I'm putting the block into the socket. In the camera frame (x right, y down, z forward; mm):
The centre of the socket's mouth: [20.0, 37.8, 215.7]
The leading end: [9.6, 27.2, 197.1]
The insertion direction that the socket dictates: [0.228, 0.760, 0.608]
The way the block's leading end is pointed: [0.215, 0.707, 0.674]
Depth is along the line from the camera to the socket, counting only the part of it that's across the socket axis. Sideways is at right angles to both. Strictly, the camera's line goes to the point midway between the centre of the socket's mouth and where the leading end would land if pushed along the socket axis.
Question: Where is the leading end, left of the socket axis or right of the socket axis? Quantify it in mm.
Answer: 6.7 mm left

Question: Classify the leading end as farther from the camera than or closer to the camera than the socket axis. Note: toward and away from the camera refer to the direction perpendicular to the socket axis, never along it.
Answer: closer

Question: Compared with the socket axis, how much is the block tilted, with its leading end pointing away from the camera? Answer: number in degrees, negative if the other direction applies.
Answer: 5
